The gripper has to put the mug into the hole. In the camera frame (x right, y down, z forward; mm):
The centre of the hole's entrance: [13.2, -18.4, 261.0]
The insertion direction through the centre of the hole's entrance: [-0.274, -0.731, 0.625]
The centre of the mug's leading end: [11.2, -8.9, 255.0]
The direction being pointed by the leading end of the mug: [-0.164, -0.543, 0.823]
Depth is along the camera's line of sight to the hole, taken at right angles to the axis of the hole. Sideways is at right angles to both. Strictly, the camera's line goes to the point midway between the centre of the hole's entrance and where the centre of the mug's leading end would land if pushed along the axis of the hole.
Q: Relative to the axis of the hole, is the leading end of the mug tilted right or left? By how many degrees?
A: 1° right
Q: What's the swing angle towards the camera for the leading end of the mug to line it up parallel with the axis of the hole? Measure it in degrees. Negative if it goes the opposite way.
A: 17
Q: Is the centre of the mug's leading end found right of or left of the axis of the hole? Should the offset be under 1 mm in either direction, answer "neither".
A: left
